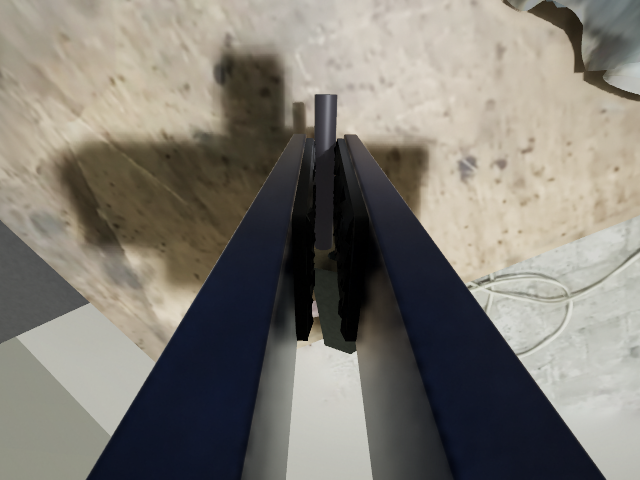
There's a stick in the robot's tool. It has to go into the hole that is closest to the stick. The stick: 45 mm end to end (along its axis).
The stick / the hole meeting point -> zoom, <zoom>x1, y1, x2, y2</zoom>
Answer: <zoom>250, 150, 390, 290</zoom>
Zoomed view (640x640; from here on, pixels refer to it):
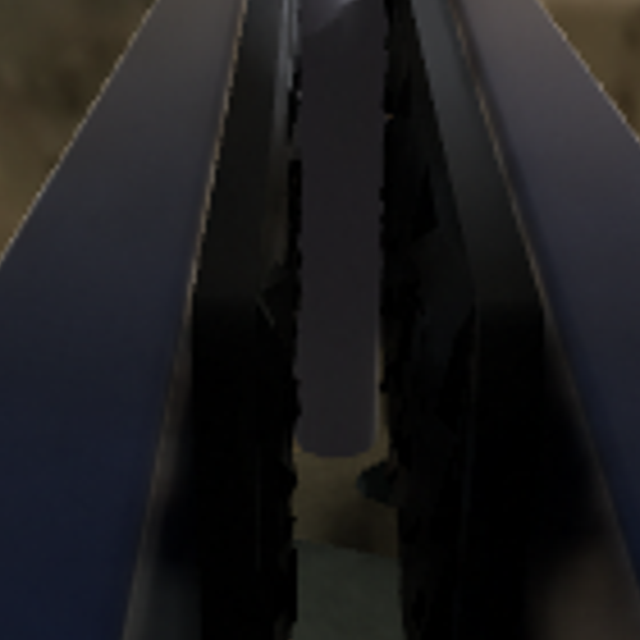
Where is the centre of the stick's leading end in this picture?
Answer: (335, 438)
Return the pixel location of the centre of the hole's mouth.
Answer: (399, 479)
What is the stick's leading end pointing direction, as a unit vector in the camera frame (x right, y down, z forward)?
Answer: [-0.01, 0.88, 0.47]
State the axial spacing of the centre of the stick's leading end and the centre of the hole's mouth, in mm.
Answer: 3.1 mm
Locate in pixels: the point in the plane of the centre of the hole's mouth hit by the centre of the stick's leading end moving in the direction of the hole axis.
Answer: (341, 474)
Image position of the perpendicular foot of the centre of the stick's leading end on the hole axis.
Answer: (394, 442)
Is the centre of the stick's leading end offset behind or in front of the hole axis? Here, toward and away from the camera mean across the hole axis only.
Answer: Behind
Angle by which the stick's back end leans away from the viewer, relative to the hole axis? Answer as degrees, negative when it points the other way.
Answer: -1
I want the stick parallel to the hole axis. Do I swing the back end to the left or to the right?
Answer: Left
